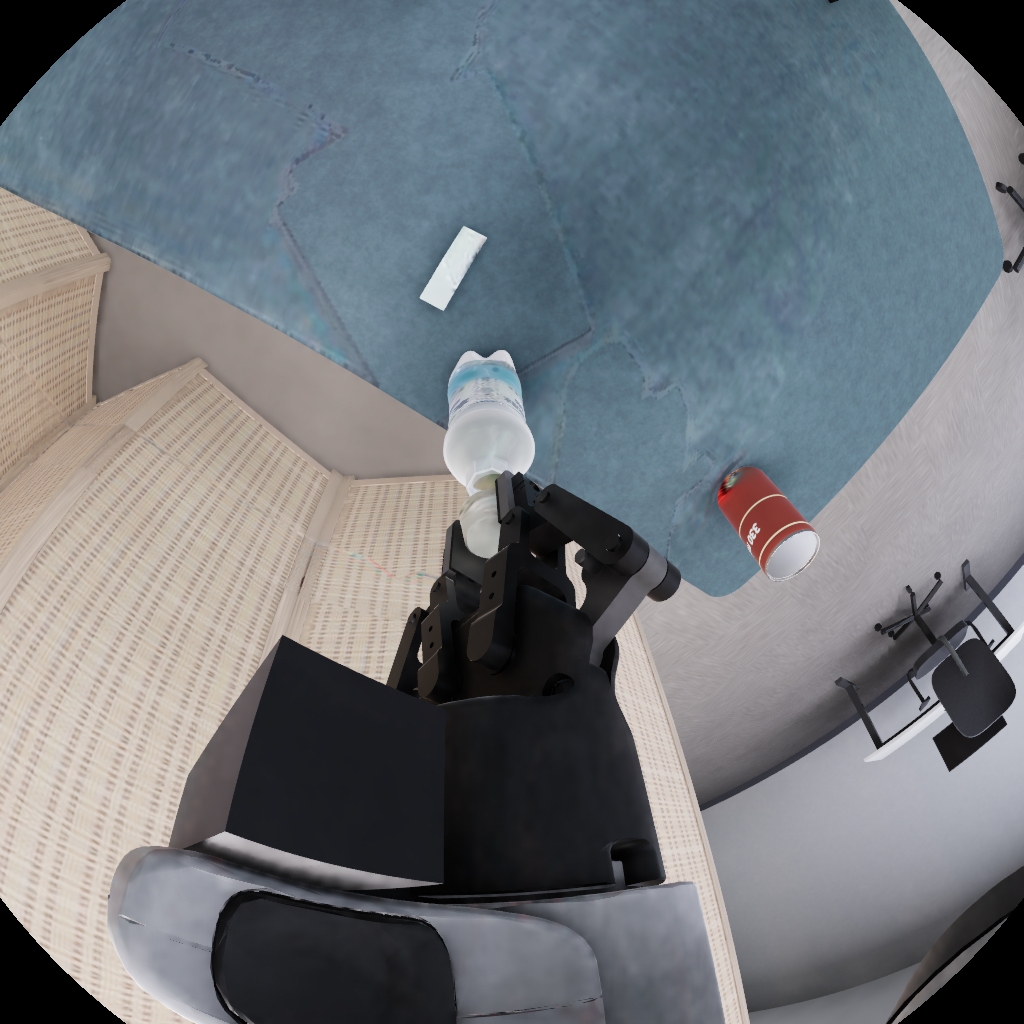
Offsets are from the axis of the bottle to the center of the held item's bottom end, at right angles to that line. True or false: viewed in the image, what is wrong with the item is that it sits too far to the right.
False

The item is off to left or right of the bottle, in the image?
Left

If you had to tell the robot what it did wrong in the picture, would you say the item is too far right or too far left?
I'd say it's too far left.

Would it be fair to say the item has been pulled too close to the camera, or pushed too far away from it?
pulled

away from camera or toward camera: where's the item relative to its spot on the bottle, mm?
toward camera, 2.2 mm

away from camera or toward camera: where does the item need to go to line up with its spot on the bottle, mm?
away from camera, 2.2 mm

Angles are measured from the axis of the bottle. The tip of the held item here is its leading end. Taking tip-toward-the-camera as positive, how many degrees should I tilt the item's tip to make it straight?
-7 degrees

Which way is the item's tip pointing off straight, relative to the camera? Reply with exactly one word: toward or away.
toward

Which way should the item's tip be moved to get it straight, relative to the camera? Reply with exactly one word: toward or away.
away

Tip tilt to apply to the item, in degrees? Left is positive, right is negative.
-6°

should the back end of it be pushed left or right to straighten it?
left

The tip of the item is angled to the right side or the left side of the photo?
It is angled to the left side.
